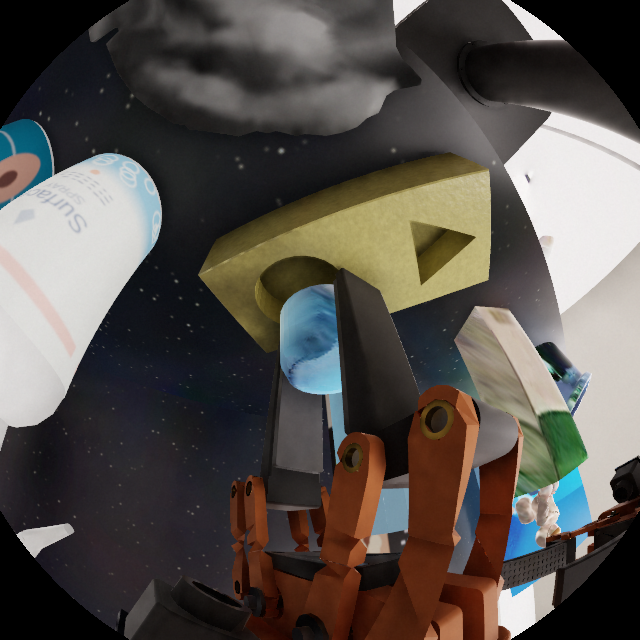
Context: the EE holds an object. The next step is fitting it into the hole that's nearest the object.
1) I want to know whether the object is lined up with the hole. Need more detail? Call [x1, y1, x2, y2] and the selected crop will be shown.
[200, 230, 410, 440]
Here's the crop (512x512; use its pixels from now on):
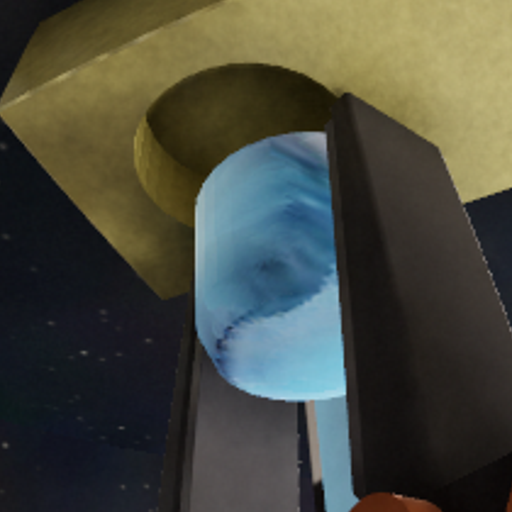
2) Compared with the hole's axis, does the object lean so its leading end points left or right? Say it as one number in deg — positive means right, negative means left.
-1
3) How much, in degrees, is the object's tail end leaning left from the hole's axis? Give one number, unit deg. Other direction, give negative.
-1
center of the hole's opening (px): [246, 160]
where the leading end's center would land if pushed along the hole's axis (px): [297, 198]
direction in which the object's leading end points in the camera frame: [-0.10, -0.72, 0.68]
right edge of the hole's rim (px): [359, 151]
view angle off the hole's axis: 40°
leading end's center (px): [299, 213]
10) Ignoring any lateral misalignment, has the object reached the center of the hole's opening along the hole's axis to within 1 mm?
no
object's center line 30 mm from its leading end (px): [319, 351]
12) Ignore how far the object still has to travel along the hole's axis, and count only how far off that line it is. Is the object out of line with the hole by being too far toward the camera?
No
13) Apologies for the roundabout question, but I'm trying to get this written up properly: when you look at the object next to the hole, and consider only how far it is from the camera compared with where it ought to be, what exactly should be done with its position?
Move it closer to the camera
